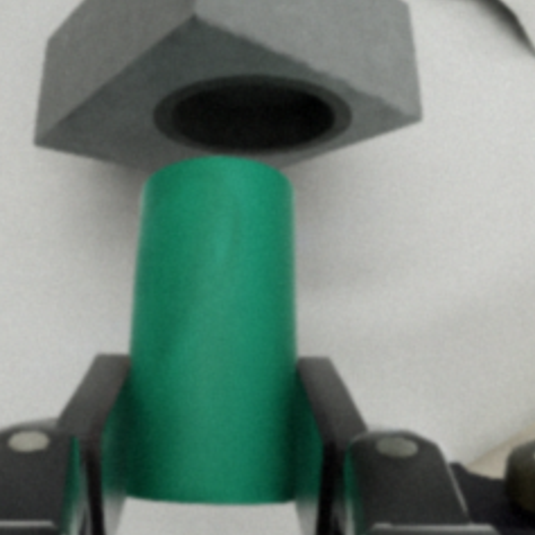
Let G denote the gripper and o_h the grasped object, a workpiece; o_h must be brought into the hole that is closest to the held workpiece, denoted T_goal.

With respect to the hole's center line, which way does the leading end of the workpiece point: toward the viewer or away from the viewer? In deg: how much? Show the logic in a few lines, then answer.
If it were straight, the workpiece would be seen about 73° from end-on
It's seen about 63° from end-on
Its rear end leans 73 - 63 = 10° toward the viewer, so its leading end points away from the viewer
Final answer: 10 degrees away

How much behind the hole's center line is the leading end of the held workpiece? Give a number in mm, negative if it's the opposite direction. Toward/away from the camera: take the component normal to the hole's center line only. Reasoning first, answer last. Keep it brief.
Leading end at (218, 192), hole at (252, 121)
Gap along the axis ≈ 18.5 mm
Pushed straight in, it lands at (220, 109)
Its miss has a component of 11.0 px toward the viewer
Scale that way ≈ 1.86 px/mm
Offset = 11.0 / 1.86 = 5.9 mm
Final answer: -5.9

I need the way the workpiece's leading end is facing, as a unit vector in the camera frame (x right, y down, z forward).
[0.03, -0.94, 0.35]
